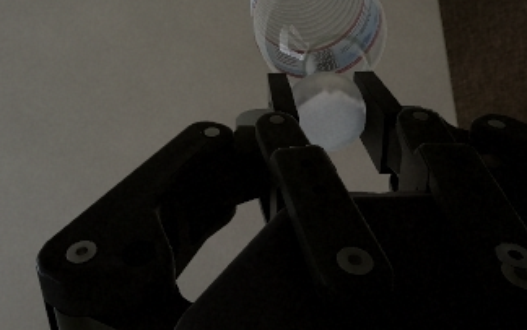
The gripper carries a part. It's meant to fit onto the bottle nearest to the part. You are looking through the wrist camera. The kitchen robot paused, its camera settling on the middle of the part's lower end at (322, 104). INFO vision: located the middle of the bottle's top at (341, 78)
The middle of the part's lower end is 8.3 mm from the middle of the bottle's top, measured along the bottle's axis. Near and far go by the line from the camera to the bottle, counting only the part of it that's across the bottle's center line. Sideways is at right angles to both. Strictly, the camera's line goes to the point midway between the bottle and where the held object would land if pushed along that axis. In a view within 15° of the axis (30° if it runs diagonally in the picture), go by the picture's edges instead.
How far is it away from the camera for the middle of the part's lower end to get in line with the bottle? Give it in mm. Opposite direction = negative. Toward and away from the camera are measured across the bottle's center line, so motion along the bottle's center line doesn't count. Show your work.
Leading end at (322, 104), bottle at (341, 78)
Gap along the axis ≈ 8.3 mm
Pushed straight on, it lands at (318, 92)
Its miss has a component of 5.5 px further from the camera
Scale that way ≈ 2.23 px/mm
Offset = 5.5 / 2.23 = 2.5 mm
Answer: -2.5

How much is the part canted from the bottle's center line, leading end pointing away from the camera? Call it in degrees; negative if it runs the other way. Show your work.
If it were straight, the part would be seen about 34° from end-on
It's seen about 35° from end-on
Its back end leans 35 - 34 = 1° further from the camera, so its leading end points nearer to the camera
Answer: -1

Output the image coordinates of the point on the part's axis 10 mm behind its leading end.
(327, 120)

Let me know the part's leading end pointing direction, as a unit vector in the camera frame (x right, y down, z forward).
[-0.03, -0.47, 0.88]

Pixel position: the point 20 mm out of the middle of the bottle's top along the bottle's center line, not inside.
(354, 107)
